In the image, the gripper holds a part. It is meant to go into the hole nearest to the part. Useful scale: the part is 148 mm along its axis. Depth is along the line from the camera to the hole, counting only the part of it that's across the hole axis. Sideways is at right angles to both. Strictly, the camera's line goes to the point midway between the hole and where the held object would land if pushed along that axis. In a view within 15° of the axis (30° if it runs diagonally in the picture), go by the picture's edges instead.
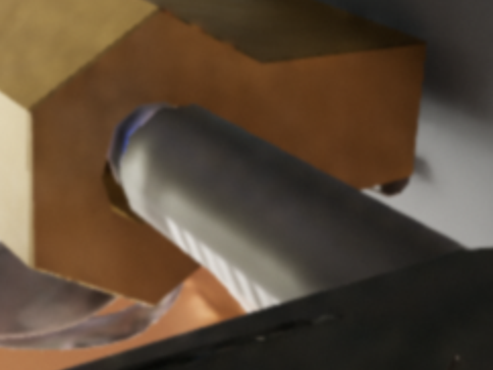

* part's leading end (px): (148, 146)
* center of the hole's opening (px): (157, 165)
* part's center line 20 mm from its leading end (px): (220, 192)
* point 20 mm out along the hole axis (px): (244, 222)
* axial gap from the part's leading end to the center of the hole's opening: 3.6 mm
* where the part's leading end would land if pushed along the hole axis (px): (134, 137)
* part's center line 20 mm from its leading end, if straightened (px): (238, 203)

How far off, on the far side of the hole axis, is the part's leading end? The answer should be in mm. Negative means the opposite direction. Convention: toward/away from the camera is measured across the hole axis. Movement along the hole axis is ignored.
-5.8

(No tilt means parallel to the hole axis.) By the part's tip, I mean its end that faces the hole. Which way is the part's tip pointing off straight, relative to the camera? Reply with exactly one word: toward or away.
away
